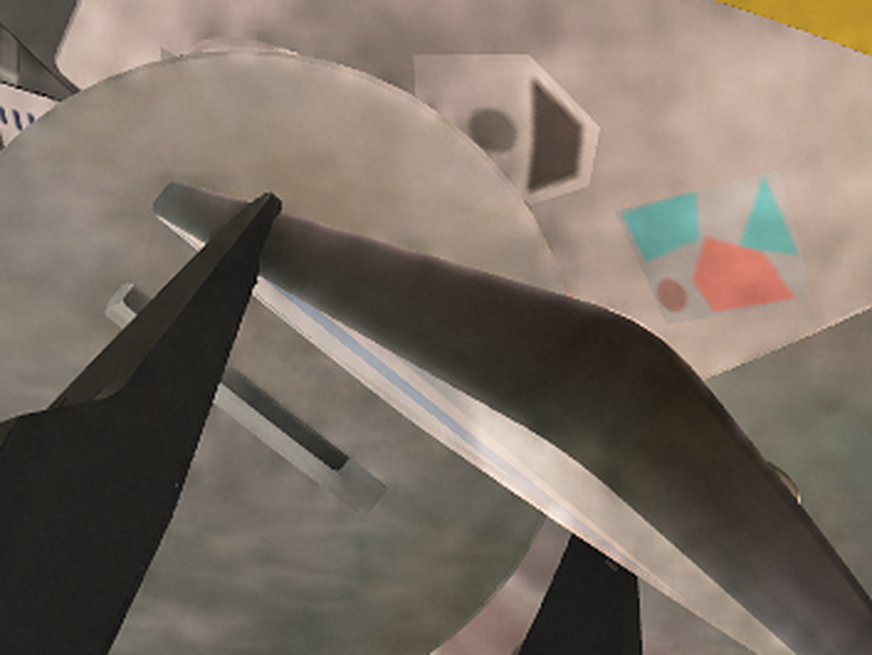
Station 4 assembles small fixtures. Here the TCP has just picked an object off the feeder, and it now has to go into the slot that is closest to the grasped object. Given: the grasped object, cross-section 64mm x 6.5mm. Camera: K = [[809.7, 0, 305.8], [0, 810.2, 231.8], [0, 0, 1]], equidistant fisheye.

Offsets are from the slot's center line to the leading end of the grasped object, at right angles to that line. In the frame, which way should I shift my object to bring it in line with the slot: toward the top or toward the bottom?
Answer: bottom

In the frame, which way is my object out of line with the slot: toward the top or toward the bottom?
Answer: top

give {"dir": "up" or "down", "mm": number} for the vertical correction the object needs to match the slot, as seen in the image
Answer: {"dir": "down", "mm": 19.2}

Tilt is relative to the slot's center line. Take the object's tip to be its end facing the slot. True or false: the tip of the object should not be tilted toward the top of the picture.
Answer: True

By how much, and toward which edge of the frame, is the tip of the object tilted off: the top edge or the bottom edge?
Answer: 8° toward the top edge

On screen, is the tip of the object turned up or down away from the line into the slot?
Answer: up

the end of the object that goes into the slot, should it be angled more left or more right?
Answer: right

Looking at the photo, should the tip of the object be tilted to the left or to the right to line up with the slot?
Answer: To the right.

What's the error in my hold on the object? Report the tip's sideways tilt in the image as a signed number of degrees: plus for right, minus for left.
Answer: -13°

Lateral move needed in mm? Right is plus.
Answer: -8.1 mm

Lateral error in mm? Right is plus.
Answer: 8.1 mm

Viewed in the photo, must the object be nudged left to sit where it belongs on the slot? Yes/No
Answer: Yes
